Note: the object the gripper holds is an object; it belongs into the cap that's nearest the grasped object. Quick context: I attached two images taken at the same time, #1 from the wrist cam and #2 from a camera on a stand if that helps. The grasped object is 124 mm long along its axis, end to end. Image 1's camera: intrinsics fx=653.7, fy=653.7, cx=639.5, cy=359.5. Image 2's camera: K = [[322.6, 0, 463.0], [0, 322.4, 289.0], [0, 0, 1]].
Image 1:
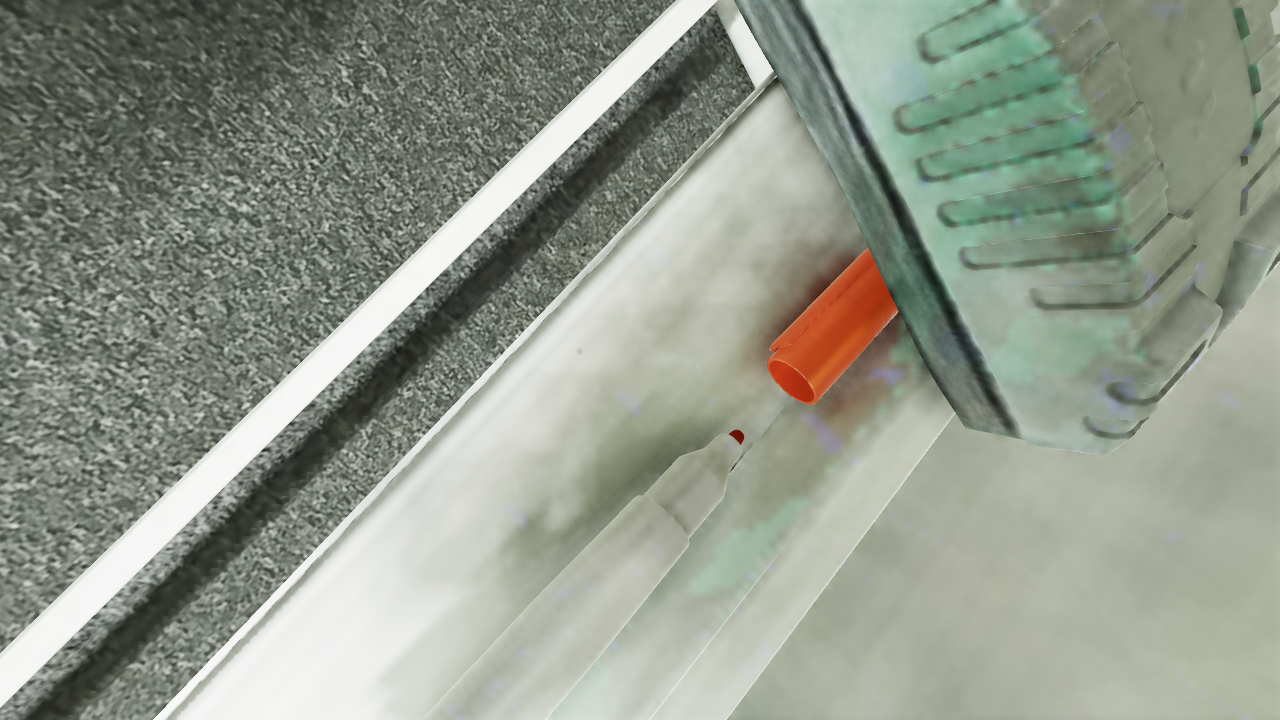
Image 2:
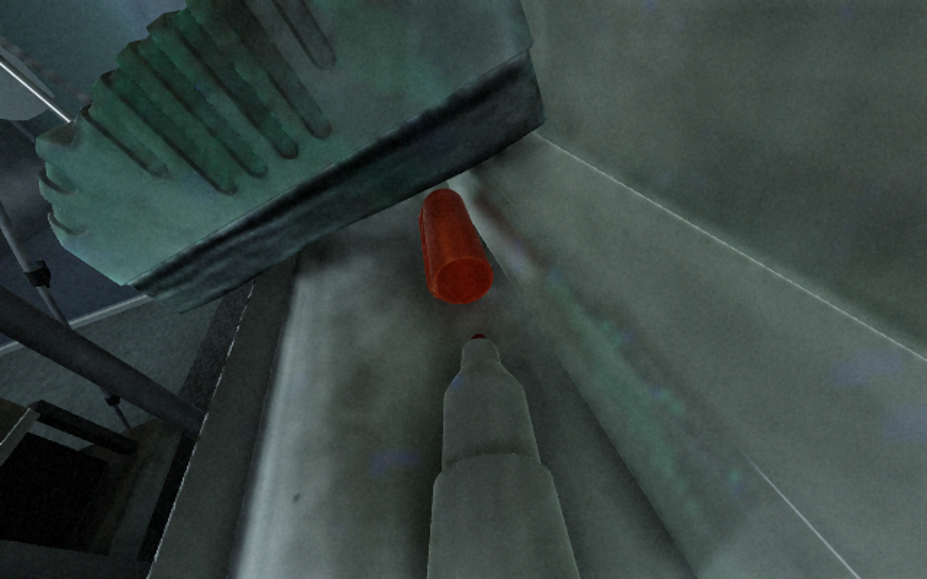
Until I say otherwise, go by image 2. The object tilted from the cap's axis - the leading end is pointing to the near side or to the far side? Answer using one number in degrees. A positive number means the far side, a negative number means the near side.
9
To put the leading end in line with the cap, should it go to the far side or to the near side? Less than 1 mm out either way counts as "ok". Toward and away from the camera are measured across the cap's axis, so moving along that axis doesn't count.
ok
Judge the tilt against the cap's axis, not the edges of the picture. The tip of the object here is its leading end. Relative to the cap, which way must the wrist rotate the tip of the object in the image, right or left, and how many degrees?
Left, 6 degrees
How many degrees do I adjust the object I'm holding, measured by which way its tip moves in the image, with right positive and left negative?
-6°
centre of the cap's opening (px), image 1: (791,381)
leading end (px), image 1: (740,432)
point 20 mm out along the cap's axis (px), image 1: (738,436)
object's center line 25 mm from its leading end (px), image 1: (676,505)
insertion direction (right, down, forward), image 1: [0.70, -0.66, 0.26]
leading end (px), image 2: (478,337)
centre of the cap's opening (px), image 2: (463,281)
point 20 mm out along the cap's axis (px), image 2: (478,340)
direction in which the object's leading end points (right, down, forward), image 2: [-0.03, -0.54, 0.84]
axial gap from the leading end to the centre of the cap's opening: 19 mm
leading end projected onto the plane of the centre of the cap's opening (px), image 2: (463,282)
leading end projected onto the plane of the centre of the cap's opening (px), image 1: (790,381)
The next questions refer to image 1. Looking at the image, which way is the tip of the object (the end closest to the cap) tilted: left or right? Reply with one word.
left
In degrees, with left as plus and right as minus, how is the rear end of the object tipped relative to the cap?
-2°
